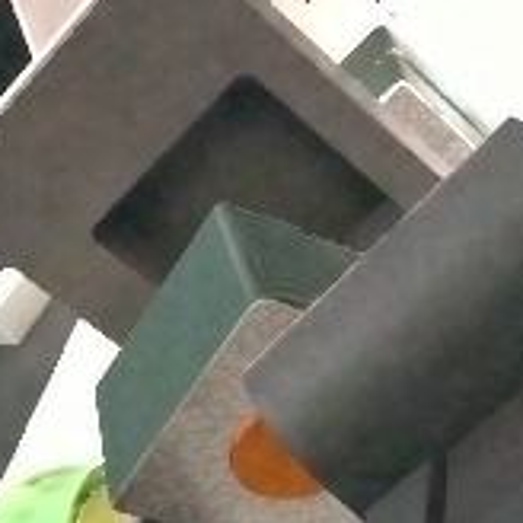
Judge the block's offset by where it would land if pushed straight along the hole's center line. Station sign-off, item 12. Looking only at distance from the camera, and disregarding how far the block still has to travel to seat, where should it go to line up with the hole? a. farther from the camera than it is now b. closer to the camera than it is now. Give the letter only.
b
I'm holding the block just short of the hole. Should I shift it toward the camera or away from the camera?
I should shift it toward the camera.
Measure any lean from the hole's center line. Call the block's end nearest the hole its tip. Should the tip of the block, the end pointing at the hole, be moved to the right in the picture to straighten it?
Yes
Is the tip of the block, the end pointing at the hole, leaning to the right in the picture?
No
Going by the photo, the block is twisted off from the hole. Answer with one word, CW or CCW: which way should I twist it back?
CW
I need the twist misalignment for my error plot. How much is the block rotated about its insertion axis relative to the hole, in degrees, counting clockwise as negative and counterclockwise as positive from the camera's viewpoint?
12°
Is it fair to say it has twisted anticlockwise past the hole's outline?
Yes
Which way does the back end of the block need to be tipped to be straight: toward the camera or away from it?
The back end needs to be tipped toward the camera.
